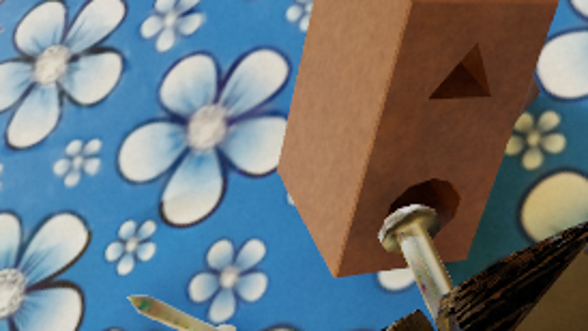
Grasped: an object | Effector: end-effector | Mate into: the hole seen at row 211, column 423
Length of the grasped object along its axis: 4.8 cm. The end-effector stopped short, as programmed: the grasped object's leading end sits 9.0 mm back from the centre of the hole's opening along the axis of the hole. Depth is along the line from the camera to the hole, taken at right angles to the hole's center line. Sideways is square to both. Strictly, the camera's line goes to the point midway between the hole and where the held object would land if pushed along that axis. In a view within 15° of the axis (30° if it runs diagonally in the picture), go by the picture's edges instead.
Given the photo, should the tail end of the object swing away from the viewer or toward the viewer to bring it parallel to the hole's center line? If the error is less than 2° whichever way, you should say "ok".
Toward

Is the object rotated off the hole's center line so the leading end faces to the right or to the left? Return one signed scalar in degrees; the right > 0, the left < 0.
7

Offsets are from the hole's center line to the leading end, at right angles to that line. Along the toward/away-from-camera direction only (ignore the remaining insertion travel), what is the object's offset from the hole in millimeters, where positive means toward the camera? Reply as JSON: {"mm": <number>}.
{"mm": 12.2}

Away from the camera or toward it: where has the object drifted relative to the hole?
Toward it

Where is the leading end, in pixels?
(404, 218)

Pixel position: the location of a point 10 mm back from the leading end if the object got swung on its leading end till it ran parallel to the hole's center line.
(429, 256)

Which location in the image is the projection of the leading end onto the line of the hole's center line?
(443, 242)

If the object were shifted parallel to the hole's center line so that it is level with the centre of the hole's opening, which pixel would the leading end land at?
(384, 187)

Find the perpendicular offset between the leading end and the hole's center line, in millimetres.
12.7
